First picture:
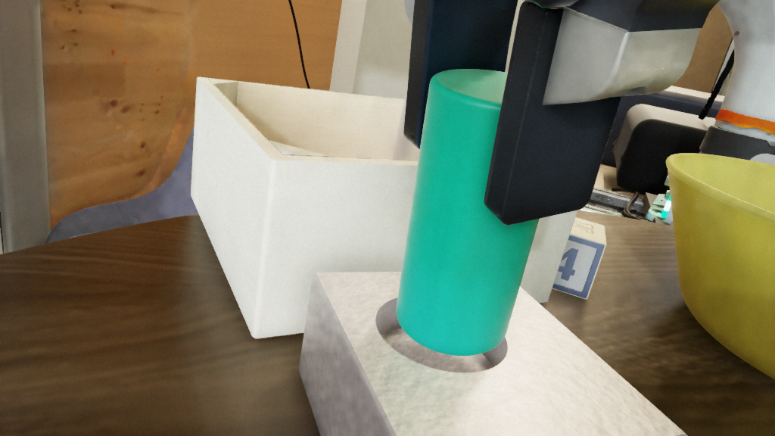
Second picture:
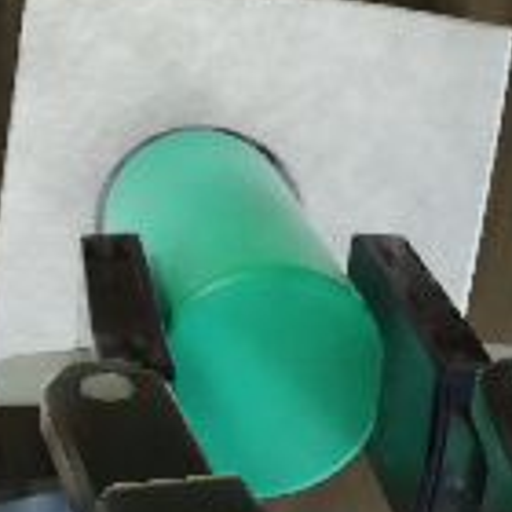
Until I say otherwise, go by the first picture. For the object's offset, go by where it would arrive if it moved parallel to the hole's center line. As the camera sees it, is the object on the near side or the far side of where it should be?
the far side

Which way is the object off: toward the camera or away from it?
Away from the camera, 2 mm.

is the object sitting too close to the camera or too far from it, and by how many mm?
too far from the camera, 2 mm

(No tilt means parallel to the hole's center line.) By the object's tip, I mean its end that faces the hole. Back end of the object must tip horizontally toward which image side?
Right

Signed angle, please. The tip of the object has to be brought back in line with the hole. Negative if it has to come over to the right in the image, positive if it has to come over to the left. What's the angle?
2°

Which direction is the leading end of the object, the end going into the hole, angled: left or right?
right

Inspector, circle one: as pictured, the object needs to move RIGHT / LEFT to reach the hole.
Left

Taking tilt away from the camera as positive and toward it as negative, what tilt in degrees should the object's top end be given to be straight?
+9°

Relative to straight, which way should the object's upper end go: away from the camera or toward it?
Its upper end should go away from the camera.

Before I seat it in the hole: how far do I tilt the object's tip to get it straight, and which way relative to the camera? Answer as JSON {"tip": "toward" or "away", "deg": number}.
{"tip": "toward", "deg": 9}
